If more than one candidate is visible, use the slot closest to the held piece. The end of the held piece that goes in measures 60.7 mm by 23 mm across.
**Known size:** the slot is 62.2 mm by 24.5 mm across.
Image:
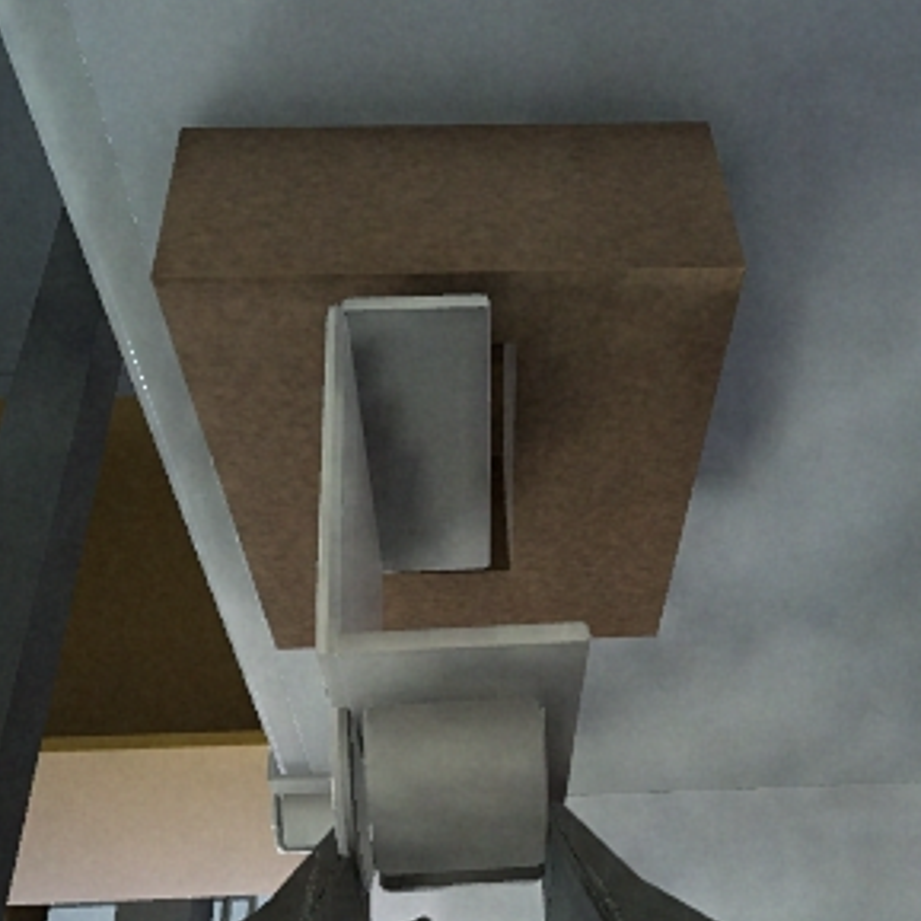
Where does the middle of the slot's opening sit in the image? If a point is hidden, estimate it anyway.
(448, 474)
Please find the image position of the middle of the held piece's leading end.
(420, 447)
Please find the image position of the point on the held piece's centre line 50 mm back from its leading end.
(429, 707)
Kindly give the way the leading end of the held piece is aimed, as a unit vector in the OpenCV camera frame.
[-0.08, -0.85, 0.52]
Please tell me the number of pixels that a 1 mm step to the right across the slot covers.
5.3
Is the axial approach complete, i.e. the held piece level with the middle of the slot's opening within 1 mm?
No
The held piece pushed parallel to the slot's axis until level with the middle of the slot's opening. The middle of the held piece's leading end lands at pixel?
(420, 392)
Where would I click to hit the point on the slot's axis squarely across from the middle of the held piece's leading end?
(450, 526)
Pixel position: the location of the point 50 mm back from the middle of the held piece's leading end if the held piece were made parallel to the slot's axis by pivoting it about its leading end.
(422, 708)
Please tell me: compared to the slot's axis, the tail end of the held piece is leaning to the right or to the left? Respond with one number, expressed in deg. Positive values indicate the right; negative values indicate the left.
+1
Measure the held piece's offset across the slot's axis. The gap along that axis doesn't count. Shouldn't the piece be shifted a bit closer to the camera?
No
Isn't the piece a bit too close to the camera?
Yes
